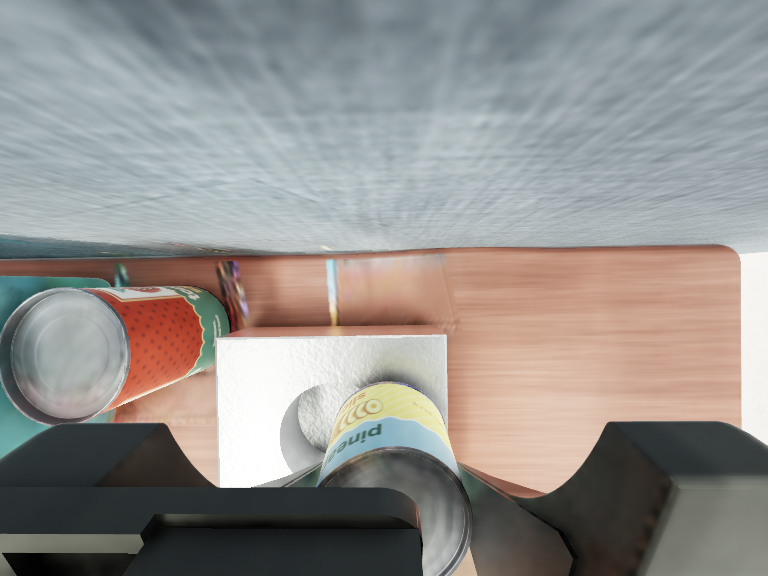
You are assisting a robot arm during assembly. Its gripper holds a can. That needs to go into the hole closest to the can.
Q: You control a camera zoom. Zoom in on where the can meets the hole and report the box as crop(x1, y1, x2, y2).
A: crop(210, 216, 570, 576)
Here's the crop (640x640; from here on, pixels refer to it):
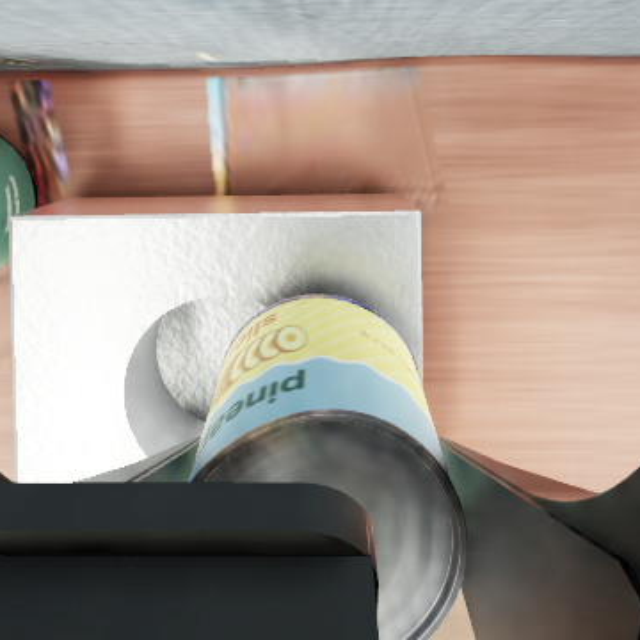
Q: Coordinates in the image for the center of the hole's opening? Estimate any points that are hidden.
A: (220, 393)
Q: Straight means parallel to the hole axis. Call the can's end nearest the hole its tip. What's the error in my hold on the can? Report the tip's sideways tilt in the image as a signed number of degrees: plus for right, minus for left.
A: -2°
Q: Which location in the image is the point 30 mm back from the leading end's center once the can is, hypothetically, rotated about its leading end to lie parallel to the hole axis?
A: (317, 448)
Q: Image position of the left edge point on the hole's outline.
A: (124, 371)
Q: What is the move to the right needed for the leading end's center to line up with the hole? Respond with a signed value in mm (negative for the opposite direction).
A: -31.4
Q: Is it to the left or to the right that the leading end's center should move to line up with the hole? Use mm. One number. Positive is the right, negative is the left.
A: -31.4
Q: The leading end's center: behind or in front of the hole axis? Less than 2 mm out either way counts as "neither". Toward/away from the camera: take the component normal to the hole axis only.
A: In front
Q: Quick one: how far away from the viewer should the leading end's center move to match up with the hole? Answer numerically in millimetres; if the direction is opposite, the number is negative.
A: +11.5
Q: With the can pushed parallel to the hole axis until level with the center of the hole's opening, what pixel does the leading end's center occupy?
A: (318, 380)
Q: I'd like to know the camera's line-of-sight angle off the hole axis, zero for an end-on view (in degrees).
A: 30 degrees
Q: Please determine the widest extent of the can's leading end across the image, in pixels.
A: 200 px
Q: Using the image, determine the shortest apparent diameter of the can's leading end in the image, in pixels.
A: 183 px
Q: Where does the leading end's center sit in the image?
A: (318, 388)
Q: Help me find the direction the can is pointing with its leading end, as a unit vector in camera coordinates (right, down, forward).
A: [0.02, -0.14, 0.99]
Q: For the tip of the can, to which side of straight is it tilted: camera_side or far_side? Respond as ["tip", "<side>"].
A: ["tip", "camera_side"]
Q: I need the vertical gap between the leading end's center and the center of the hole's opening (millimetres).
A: 5.1 mm
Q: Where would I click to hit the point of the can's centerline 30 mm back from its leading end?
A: (318, 461)
